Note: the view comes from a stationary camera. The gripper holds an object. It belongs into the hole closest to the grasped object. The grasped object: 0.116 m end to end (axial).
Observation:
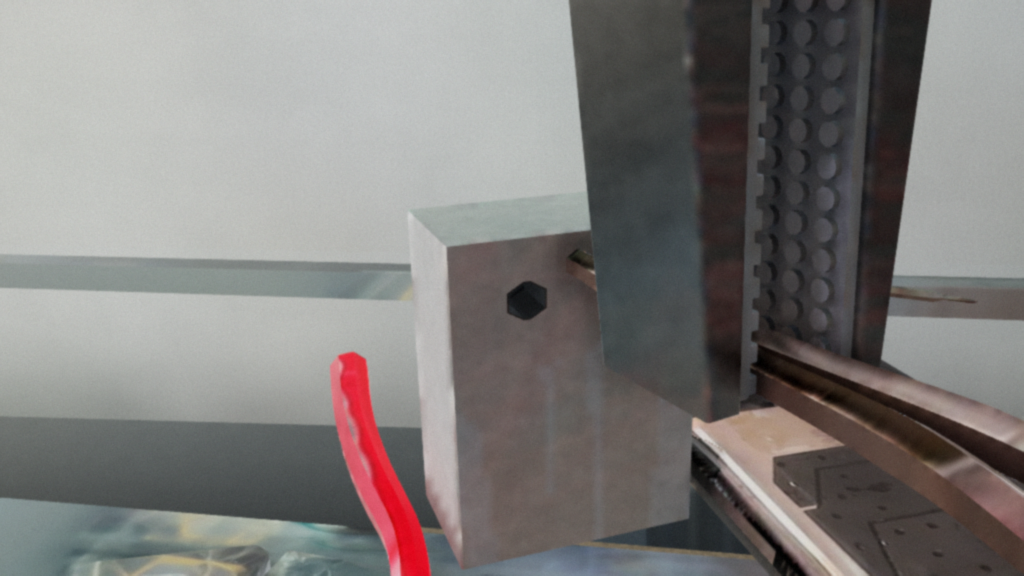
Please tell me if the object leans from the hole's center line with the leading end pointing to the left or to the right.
left
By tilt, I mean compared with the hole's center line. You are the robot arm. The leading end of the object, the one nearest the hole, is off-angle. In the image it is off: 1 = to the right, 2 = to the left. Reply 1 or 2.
2
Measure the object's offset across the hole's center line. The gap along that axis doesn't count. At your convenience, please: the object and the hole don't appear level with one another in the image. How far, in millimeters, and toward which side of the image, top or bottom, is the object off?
Toward the top, 6.6 mm
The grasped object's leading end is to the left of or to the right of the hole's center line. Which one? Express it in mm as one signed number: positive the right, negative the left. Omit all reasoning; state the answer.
9.0
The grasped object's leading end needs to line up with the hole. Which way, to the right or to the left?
left
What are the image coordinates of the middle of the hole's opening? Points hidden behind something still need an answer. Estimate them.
(527, 300)
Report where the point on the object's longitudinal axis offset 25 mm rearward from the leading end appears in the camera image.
(658, 303)
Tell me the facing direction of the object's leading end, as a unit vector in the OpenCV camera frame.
[-0.43, -0.28, 0.86]
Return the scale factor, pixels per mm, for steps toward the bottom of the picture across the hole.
5.3
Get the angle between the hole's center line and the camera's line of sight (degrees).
26.7
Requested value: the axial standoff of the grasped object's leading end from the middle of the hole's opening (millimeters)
1.5
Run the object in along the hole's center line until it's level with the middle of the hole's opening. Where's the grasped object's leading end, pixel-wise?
(574, 260)
